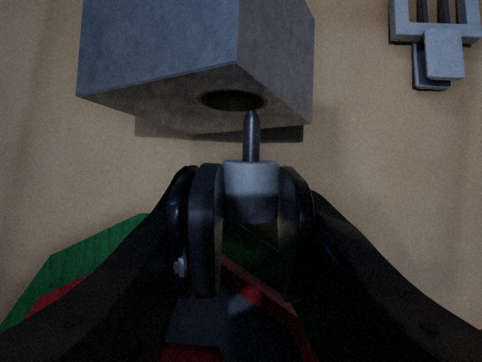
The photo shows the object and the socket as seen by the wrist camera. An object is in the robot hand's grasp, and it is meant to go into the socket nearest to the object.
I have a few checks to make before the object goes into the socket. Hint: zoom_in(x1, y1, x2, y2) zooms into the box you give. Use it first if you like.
zoom_in(160, 70, 350, 260)
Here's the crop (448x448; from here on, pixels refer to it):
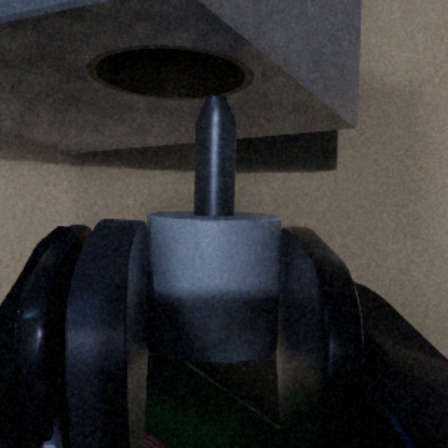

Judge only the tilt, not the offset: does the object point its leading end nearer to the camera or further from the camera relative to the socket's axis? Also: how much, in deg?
Nearer, 12 deg

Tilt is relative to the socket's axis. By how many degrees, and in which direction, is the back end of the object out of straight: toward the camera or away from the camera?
12°, away from the camera

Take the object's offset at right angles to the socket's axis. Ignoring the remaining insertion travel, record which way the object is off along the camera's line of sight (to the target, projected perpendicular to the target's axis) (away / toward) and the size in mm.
Away, 3.2 mm

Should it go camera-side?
Yes.

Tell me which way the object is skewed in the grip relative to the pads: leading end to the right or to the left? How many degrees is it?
0 deg

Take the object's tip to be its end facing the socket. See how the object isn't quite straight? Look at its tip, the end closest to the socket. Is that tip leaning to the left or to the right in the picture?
Left

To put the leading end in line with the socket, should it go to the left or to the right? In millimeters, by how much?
Left, 6.7 mm

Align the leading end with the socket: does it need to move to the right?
No
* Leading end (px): [216, 95]
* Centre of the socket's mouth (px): [170, 75]
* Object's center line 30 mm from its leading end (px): [212, 298]
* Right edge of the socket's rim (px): [245, 79]
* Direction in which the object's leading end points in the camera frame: [0.02, -0.99, -0.14]
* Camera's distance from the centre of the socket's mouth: 10.5 cm
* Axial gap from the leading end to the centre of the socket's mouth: 1.5 mm
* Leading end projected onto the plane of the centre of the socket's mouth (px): [216, 85]
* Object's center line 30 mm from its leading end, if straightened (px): [207, 301]
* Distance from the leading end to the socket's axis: 7.4 mm
